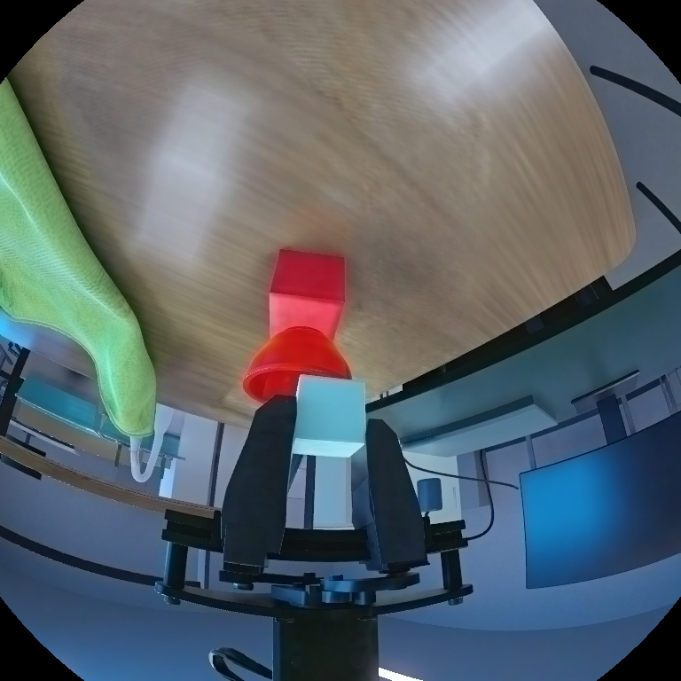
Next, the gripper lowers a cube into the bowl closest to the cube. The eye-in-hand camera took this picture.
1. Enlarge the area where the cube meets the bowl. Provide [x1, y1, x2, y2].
[170, 220, 490, 540]
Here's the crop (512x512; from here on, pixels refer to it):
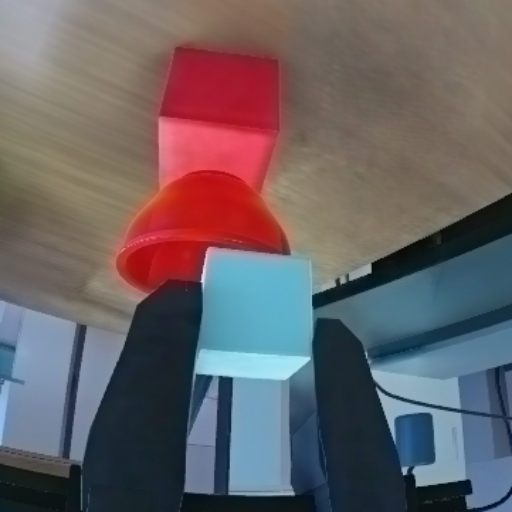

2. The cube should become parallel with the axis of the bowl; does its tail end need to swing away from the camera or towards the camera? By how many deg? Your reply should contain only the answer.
Away, 1°

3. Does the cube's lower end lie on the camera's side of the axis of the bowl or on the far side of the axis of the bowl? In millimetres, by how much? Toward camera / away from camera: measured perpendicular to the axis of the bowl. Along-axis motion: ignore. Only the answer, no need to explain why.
Camera's side, 10.8 mm

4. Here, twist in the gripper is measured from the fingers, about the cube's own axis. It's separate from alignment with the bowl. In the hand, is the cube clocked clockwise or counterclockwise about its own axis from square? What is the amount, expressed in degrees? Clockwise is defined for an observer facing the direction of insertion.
Clockwise, 2°

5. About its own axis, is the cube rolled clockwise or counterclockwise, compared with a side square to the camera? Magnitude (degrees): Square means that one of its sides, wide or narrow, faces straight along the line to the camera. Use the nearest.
Clockwise, 9°
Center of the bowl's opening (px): (205, 278)
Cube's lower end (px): (251, 272)
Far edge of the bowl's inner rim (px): (206, 305)
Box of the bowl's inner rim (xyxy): [125, 240, 286, 306]
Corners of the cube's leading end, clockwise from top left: (207, 244), (311, 256), (286, 295), (199, 286)
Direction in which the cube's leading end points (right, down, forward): [0.01, -0.83, 0.56]
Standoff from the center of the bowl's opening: 2.2 mm
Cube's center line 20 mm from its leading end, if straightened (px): (248, 354)
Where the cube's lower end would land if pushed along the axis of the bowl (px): (251, 264)
